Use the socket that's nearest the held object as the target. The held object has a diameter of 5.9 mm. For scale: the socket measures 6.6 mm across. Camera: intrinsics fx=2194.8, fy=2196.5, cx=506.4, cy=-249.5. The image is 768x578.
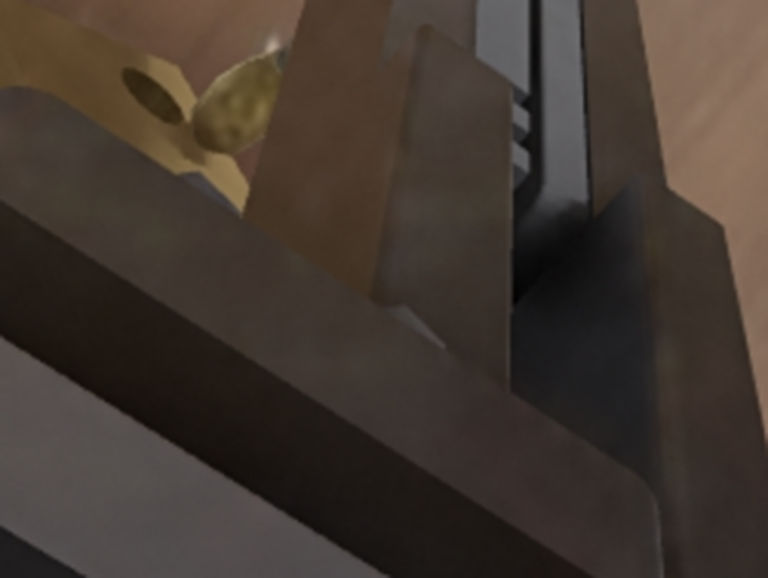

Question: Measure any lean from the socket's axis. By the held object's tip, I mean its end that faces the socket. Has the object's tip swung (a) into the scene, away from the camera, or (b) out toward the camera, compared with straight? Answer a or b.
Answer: a
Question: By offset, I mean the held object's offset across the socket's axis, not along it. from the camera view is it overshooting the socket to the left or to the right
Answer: to the right
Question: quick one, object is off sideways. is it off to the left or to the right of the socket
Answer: to the right
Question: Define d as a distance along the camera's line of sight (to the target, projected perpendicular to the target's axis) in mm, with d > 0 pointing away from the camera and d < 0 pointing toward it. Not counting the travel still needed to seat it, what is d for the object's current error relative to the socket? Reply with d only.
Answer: -3.6
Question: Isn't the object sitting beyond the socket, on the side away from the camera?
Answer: No
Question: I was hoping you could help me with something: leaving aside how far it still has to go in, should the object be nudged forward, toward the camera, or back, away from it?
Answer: back
